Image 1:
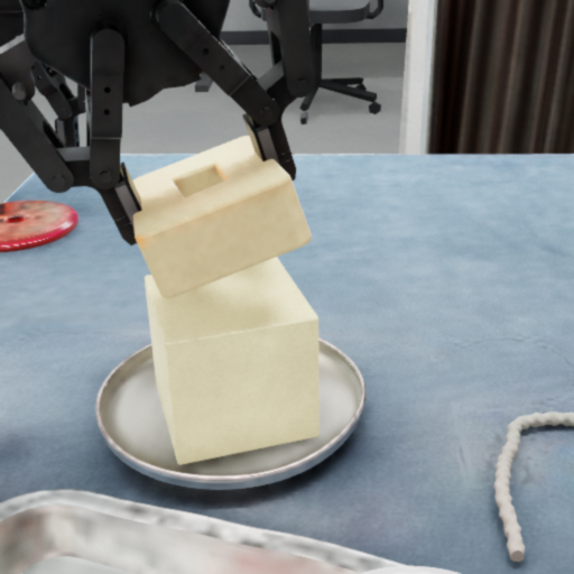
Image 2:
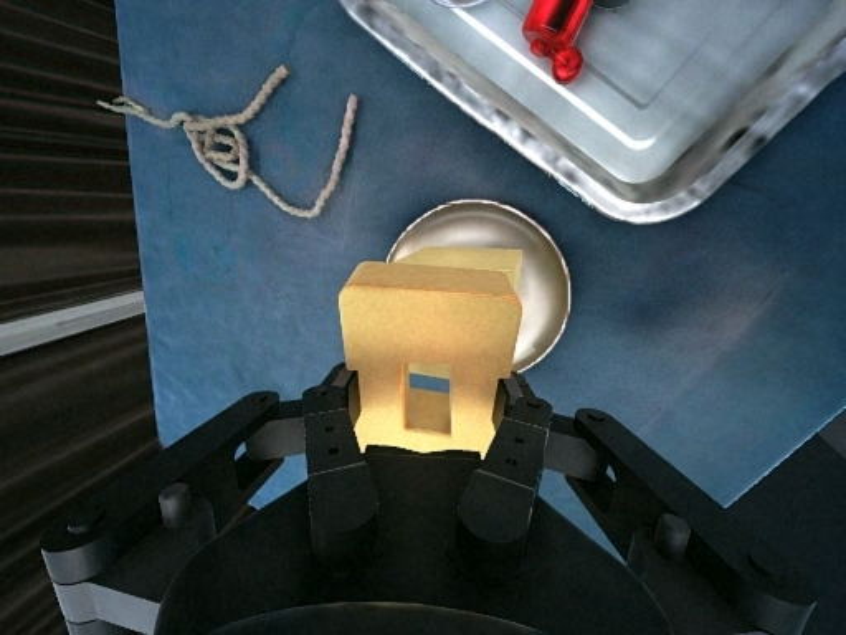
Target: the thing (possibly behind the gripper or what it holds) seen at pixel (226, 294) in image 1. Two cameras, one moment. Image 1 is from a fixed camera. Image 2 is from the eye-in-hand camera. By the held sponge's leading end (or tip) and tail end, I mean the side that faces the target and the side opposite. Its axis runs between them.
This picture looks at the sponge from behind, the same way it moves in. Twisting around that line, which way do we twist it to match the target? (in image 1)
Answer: Counterclockwise.
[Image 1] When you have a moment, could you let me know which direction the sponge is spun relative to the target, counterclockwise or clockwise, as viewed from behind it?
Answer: Clockwise
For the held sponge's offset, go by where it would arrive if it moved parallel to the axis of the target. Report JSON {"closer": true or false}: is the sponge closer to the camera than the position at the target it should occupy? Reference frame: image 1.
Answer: {"closer": false}
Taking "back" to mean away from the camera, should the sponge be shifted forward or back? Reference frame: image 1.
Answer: forward
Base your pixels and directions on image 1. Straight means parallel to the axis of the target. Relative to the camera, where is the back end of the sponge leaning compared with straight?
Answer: Away from the camera
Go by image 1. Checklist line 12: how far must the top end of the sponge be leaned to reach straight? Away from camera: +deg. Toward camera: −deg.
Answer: -4°
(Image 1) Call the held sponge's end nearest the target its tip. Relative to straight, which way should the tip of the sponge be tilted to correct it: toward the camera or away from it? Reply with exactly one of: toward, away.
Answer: away
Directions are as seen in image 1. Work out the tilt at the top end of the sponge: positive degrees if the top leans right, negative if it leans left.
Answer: -18°
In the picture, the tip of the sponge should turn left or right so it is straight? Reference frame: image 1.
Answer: left
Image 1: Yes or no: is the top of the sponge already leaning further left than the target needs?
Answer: yes
